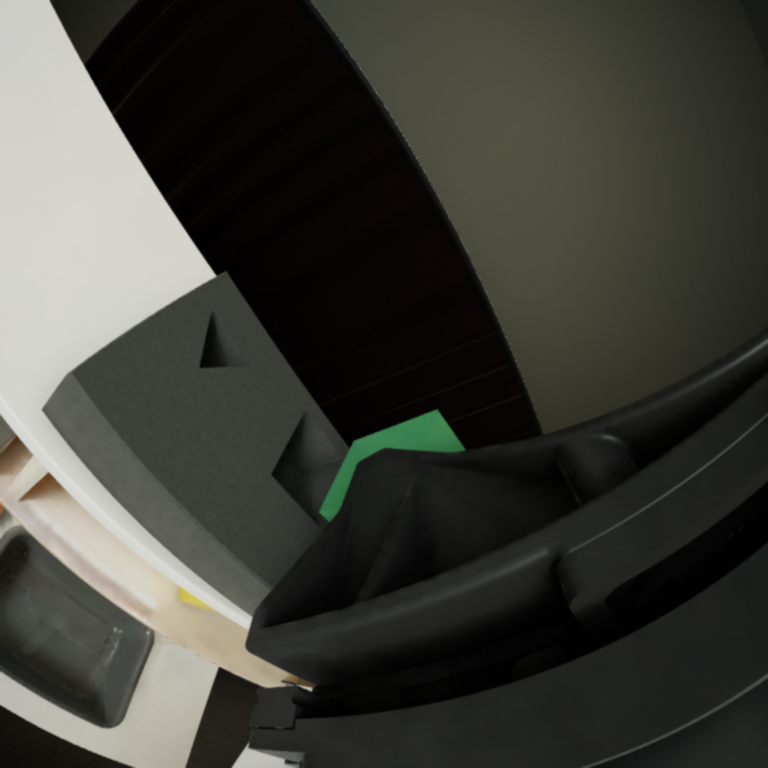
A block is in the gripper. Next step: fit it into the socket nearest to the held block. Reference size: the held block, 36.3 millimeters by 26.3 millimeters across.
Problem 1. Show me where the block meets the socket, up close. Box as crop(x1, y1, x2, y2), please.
crop(170, 280, 500, 610)
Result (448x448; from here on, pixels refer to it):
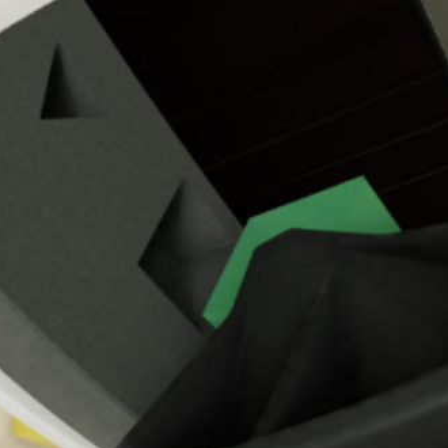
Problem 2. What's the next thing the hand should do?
Swing the block's back end 10° away from the viewer, pivoting on its leading end. Move the block 16.6 mm toward the top of the picture. Then slide it straight in.
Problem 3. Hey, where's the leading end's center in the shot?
(256, 293)
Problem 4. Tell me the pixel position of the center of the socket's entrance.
(192, 252)
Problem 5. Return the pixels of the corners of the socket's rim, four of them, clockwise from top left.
(184, 175), (235, 242), (202, 335), (137, 263)
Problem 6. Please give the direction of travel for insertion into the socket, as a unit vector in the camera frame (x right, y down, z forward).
[-0.86, 0.35, 0.37]
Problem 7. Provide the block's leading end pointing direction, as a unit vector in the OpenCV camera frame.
[-0.78, 0.36, 0.52]
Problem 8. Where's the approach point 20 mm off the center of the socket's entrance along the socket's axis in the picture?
(248, 234)
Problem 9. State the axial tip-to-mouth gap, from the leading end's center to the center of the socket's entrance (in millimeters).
17.0
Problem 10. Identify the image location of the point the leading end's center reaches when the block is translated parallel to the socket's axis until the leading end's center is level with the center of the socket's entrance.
(208, 305)
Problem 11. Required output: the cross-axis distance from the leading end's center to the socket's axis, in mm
16.6
